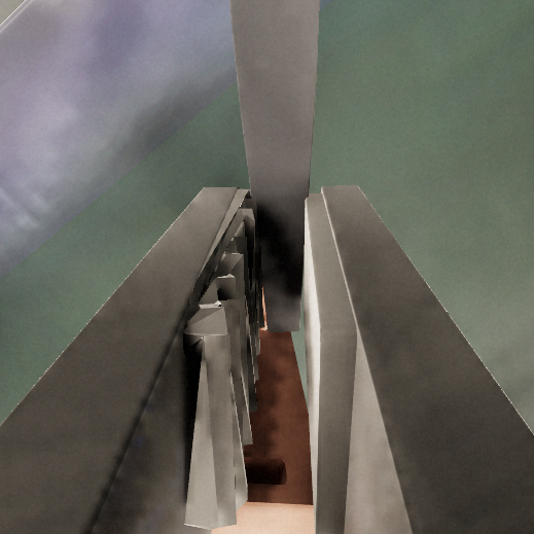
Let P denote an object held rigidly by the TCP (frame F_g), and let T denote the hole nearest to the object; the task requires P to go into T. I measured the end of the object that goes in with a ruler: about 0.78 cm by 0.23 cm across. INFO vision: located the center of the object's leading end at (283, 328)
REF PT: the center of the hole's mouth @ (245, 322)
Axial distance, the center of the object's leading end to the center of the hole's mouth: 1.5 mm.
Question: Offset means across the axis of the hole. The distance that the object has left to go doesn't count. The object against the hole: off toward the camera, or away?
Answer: toward the camera
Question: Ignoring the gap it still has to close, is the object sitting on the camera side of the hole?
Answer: Yes
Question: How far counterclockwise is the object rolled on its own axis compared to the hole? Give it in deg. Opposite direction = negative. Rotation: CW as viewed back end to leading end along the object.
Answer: -4
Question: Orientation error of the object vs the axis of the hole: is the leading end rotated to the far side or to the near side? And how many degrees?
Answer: far side, 16°
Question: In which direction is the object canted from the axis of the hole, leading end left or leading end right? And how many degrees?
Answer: right, 11°
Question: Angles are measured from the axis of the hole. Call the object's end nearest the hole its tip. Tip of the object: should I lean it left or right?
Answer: Left.
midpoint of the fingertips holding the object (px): (281, 262)
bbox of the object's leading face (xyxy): [267, 323, 300, 332]
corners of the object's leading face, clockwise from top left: (267, 324), (299, 323), (300, 331), (267, 332)
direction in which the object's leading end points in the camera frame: [0.02, 0.77, 0.64]
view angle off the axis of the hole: 58°
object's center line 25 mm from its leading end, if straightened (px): (310, 222)
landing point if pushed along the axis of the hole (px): (282, 333)
